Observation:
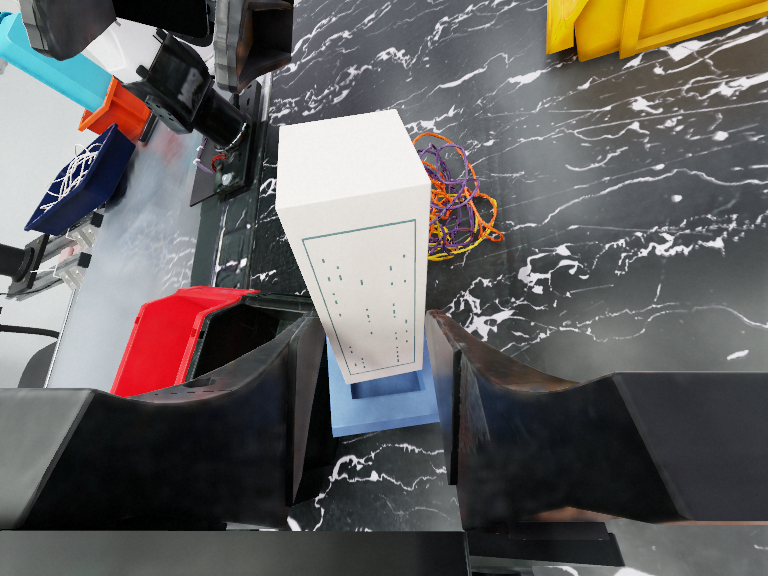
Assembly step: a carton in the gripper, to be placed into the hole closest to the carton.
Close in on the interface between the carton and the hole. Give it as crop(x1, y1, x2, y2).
crop(200, 100, 600, 500)
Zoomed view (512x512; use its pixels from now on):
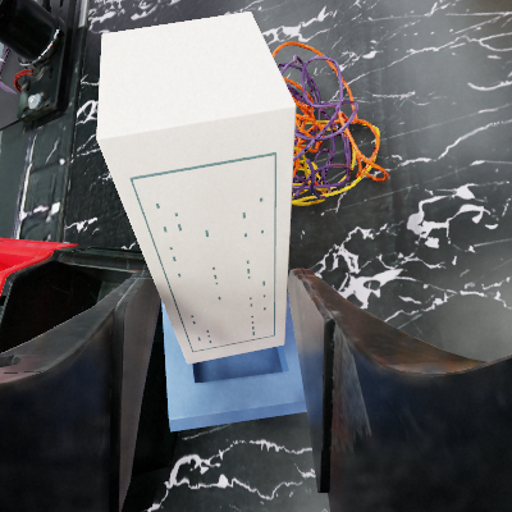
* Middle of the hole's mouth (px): (234, 328)
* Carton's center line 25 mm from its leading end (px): (222, 277)

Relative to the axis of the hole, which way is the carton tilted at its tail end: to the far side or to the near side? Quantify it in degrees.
3 deg to the near side

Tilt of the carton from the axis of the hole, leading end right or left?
Right

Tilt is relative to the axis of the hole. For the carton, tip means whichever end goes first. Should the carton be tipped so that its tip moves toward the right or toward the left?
Its tip should move toward the left.
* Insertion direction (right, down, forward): [-0.08, 0.65, 0.76]
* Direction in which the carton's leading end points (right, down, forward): [0.07, 0.63, 0.78]
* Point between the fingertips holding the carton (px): (223, 265)
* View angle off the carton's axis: 30 deg

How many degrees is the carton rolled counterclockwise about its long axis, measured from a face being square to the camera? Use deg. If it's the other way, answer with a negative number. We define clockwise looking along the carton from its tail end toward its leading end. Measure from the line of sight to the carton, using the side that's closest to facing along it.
1
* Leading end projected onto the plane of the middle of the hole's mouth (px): (224, 329)
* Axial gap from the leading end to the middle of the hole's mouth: 2.25 cm
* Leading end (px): (226, 306)
